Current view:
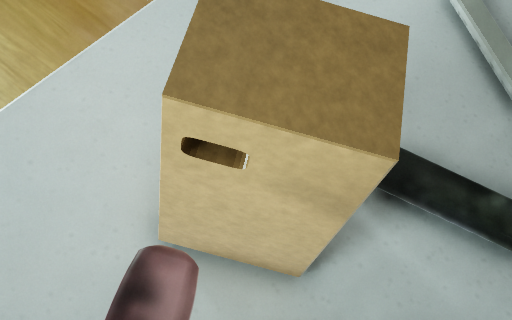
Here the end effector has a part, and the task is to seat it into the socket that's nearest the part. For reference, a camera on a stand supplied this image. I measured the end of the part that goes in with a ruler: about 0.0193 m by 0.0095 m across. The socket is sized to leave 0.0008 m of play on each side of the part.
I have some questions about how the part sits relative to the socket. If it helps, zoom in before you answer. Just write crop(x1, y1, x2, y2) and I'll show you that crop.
crop(0, 20, 300, 320)
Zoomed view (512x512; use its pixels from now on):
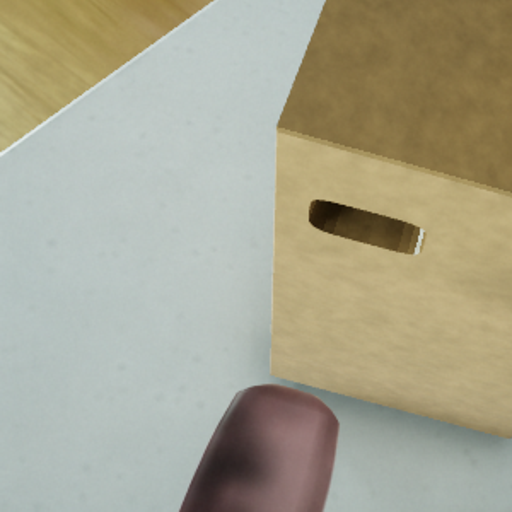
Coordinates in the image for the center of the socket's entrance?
(367, 228)
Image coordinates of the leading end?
(292, 394)
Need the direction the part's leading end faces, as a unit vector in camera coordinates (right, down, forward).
[0.21, -0.83, 0.52]
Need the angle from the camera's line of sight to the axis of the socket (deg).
60
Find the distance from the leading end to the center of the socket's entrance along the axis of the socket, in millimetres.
34
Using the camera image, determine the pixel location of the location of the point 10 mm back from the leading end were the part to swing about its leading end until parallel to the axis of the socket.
(271, 459)
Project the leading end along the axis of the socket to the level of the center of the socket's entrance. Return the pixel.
(351, 207)
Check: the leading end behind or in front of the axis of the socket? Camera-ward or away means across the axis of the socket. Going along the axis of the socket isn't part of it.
In front
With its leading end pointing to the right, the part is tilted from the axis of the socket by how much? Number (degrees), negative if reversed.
0
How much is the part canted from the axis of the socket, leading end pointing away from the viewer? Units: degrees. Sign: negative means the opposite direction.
0
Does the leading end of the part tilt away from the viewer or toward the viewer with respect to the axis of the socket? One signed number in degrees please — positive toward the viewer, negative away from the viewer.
0
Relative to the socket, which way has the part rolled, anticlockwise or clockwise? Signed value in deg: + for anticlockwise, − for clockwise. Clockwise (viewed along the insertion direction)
1
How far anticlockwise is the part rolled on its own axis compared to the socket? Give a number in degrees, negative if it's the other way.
1
